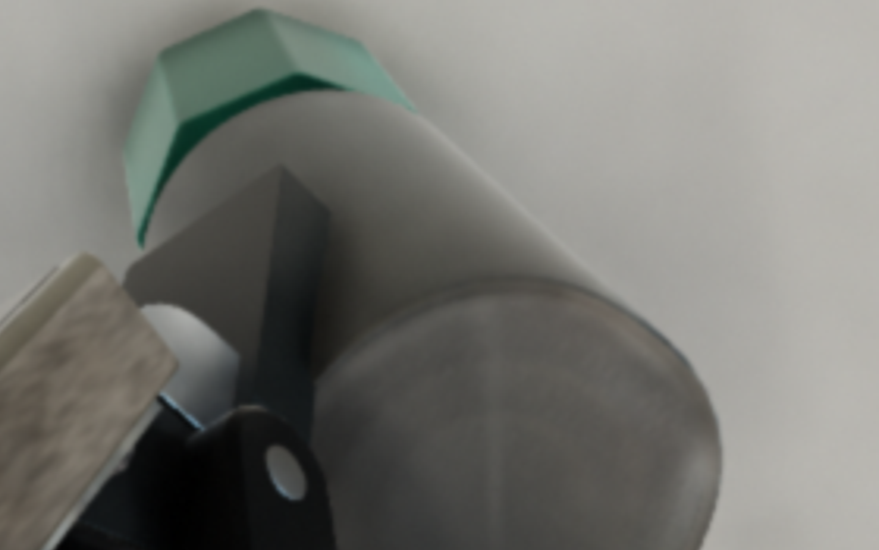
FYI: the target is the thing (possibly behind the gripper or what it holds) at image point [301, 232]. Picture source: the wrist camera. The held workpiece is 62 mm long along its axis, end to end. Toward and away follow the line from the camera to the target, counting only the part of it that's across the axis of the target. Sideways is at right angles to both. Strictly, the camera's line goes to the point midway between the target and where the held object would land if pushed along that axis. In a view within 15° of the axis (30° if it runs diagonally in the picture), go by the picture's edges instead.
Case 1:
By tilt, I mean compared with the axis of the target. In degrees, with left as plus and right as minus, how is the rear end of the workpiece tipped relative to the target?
-5°

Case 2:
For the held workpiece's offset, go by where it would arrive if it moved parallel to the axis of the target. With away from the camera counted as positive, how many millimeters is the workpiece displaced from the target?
3 mm

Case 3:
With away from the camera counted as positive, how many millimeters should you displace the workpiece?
-3 mm

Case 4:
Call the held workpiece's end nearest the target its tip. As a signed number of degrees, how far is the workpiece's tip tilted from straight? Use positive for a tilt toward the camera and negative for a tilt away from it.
+4°

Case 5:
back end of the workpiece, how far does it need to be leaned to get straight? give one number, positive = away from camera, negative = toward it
-4°
